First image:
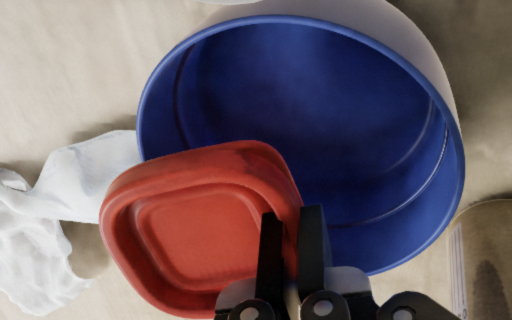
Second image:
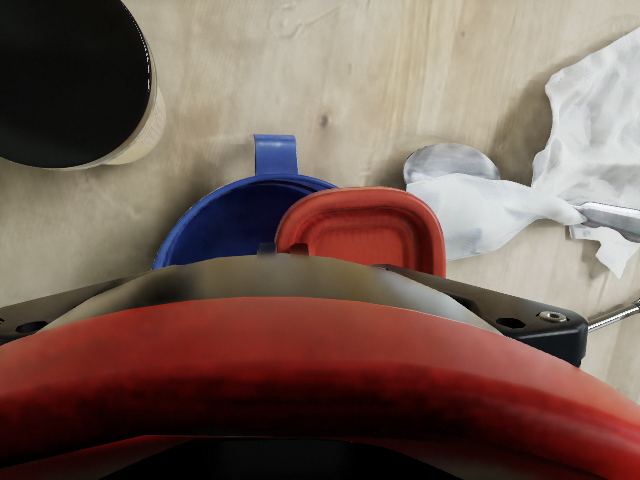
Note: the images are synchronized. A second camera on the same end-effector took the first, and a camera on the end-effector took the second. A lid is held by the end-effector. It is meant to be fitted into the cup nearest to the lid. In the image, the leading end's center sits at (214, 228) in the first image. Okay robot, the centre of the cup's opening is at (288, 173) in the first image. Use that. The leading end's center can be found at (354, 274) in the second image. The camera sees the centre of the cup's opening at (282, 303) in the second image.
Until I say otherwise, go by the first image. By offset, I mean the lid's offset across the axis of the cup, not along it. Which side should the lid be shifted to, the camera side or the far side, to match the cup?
The camera side, 26 mm.

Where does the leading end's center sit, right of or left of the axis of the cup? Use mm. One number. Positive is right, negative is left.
-16

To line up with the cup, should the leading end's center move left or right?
Right

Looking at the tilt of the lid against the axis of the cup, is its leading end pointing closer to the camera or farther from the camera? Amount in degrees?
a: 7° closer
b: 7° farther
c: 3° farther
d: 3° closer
b

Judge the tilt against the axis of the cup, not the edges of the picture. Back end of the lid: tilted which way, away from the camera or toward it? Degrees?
Toward the camera, 7°

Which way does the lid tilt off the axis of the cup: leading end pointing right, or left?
Left

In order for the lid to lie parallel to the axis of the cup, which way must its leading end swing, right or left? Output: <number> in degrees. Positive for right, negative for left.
9
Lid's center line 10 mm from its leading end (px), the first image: (209, 249)
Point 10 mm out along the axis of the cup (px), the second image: (287, 310)
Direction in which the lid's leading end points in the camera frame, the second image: [-0.08, -0.17, 0.98]
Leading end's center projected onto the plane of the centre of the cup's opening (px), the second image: (345, 268)
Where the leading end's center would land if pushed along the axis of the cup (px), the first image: (224, 205)
